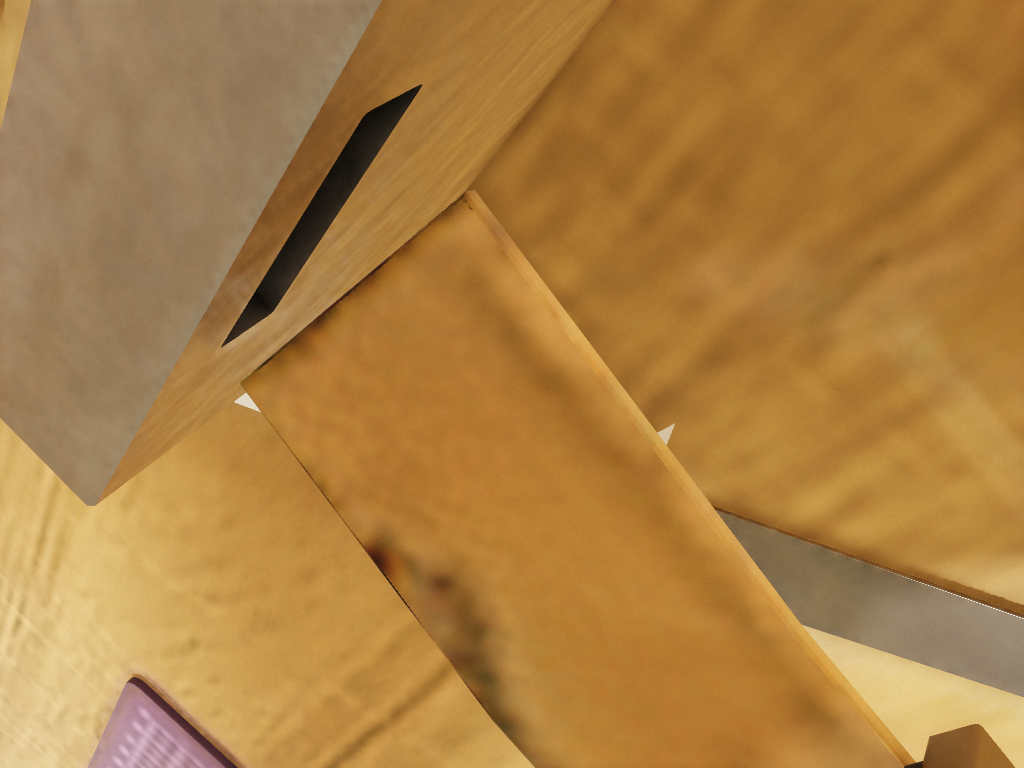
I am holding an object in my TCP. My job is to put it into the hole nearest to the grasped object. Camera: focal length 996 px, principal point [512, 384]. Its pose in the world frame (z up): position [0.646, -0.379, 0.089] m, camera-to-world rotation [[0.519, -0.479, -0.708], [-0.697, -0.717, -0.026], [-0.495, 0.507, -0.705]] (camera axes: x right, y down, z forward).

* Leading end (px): [350, 287]
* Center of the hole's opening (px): [311, 229]
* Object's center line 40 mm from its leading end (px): [667, 688]
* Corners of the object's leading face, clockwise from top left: [236, 383], [460, 186], [471, 184], [254, 375]
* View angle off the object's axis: 82 deg
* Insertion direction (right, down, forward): [-0.70, -0.72, -0.03]
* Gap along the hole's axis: 4.5 mm
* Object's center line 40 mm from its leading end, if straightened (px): [707, 654]
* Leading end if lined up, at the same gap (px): [353, 273]
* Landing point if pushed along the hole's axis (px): [309, 246]
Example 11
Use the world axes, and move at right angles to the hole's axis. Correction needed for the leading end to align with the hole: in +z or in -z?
+z
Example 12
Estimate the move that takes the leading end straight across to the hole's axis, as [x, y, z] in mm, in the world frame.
[3.4, 0.0, 1.9]
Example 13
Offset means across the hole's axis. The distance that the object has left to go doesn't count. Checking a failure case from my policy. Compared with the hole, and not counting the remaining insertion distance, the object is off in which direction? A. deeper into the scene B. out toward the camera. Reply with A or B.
A
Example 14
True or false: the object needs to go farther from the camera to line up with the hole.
False
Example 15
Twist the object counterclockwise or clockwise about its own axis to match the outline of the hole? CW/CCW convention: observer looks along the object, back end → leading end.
Counterclockwise
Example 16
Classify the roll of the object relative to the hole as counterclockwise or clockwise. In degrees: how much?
Clockwise, 25 deg
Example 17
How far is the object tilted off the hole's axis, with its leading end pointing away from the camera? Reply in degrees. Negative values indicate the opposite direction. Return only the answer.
0
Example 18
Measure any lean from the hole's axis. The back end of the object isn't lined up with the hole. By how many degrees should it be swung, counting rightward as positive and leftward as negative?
+6°
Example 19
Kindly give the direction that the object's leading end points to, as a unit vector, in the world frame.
[0.07, 0.99, -0.07]
